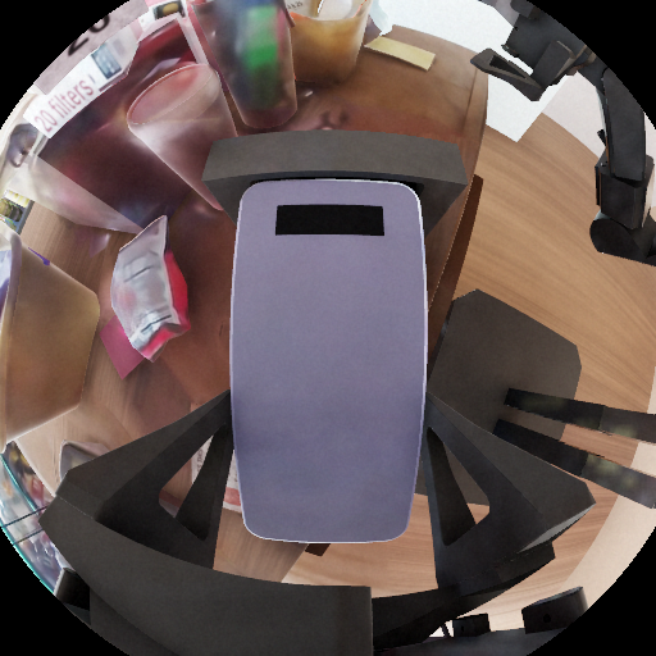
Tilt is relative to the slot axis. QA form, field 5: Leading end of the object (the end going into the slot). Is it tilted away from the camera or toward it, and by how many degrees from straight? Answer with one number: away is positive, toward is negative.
-3.5°
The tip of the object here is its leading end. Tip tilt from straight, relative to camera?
3.5° toward the camera.
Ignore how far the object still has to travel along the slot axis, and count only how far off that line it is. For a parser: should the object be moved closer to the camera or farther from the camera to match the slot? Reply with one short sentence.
It should be moved farther from the camera.
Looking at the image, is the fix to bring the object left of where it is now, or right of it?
The fix is to bring it right.
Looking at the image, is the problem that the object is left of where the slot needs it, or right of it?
It's left of it.
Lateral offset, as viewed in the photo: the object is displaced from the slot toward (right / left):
Left
